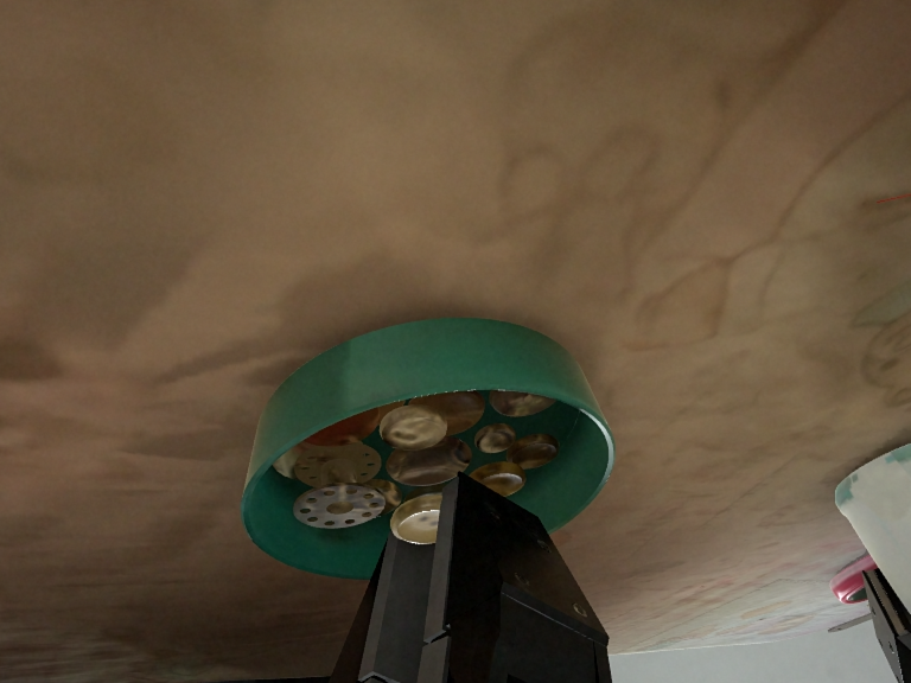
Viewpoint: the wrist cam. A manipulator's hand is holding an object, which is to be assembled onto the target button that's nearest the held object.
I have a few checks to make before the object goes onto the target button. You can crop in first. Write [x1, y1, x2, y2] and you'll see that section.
[340, 420, 500, 580]
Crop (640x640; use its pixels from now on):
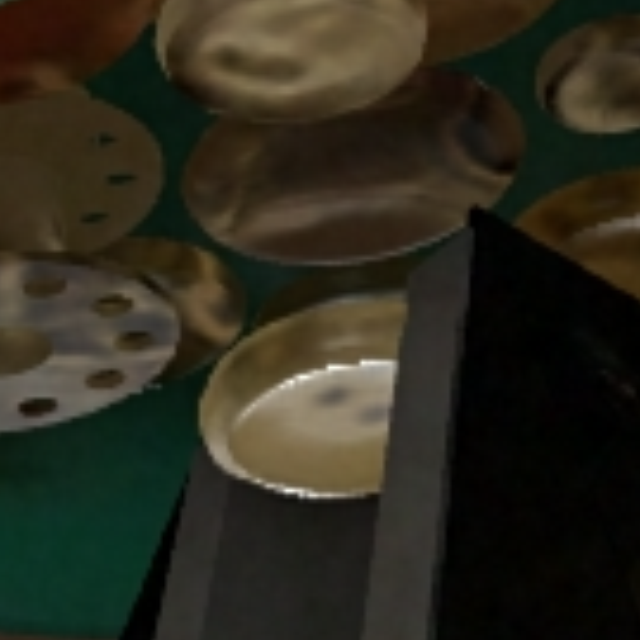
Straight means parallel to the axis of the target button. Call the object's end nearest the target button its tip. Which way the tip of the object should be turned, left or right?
It should be turned to the left.
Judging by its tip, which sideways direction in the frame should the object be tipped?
Left
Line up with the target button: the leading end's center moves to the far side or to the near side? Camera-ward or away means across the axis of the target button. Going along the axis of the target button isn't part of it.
Near side
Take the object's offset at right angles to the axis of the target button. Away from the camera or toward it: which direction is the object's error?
Away from the camera.
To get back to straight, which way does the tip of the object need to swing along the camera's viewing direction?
Toward the camera
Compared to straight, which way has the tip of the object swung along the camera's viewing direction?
Away from the camera
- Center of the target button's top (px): (358, 183)
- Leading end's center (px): (356, 369)
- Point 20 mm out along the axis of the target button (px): (406, 483)
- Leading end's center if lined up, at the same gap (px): (380, 324)
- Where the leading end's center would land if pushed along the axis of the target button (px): (335, 230)
